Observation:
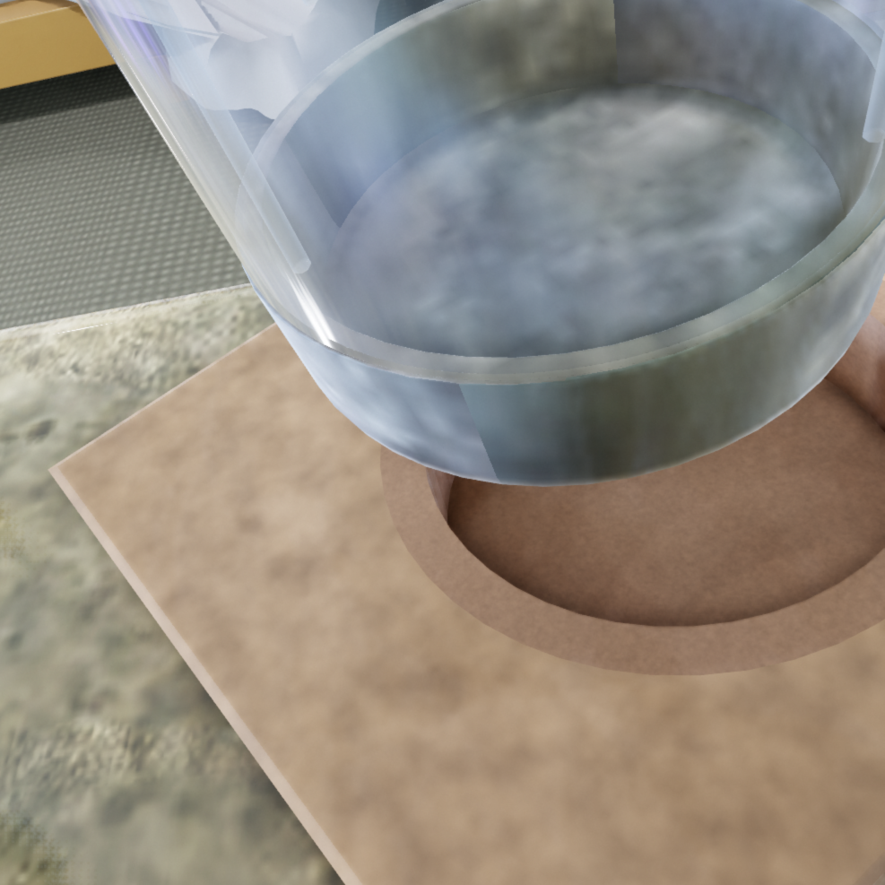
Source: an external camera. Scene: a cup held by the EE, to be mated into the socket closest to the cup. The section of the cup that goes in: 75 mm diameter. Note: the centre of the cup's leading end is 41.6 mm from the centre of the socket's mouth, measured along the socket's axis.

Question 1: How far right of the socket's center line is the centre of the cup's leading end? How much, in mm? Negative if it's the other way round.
-10.7

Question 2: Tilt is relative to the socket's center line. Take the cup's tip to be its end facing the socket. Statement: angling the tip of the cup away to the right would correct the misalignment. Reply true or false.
false

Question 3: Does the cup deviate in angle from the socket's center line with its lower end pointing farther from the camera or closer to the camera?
farther

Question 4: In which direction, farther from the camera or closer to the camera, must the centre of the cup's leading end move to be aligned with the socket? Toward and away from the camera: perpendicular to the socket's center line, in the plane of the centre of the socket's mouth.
farther

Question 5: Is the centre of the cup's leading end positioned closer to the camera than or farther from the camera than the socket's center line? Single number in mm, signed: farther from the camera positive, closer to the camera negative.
-12.7
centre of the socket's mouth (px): (663, 412)
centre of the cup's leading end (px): (575, 270)
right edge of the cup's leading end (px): (867, 231)
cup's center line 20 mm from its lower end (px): (553, 137)
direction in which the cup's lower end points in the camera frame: [0.23, 0.62, 0.75]
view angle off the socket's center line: 43 degrees
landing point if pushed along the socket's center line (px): (600, 477)
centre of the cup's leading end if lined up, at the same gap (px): (653, 200)
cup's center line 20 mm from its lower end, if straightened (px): (558, 132)
